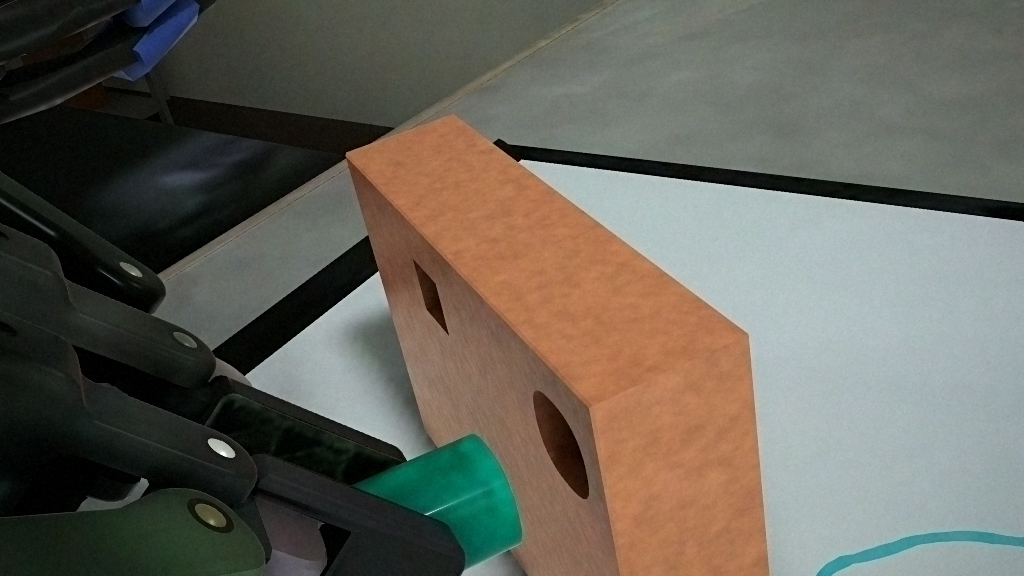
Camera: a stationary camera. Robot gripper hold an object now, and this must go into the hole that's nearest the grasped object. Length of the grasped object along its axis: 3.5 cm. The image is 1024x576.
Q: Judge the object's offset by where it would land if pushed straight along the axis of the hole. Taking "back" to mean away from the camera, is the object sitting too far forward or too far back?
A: too far forward
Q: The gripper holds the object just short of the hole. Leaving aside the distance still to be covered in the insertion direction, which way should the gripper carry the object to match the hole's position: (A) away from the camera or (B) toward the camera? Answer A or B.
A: A
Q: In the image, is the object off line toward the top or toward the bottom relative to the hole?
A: Toward the bottom
